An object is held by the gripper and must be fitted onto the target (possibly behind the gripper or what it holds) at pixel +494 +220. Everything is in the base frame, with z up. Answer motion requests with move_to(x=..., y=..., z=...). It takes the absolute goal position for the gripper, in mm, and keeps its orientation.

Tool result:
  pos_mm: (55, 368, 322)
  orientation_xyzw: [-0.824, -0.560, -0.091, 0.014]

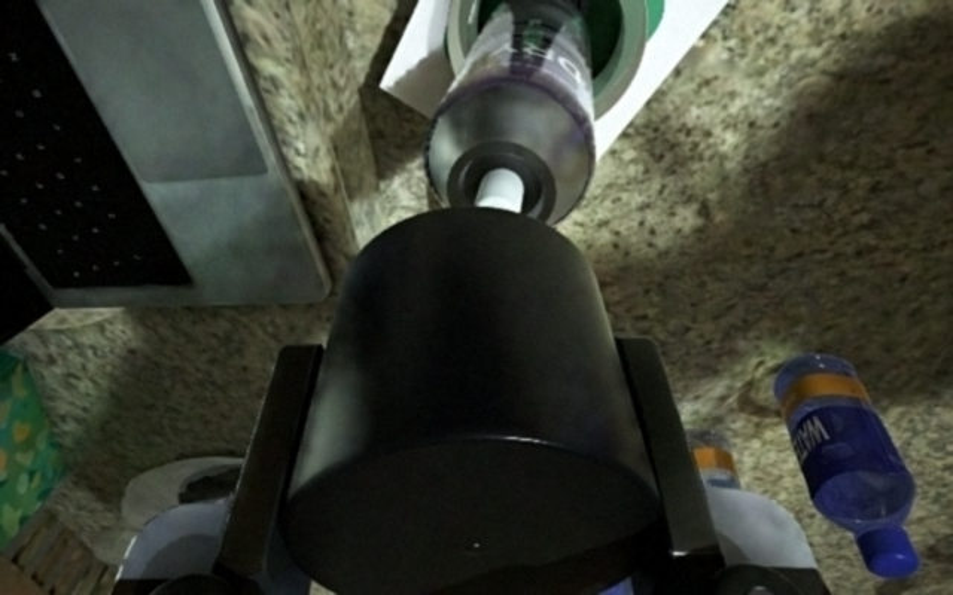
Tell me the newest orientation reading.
[-0.824, -0.560, -0.091, 0.014]

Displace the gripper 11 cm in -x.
move_to(x=-55, y=368, z=322)

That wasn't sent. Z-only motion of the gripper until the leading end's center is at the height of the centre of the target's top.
move_to(x=55, y=368, z=284)
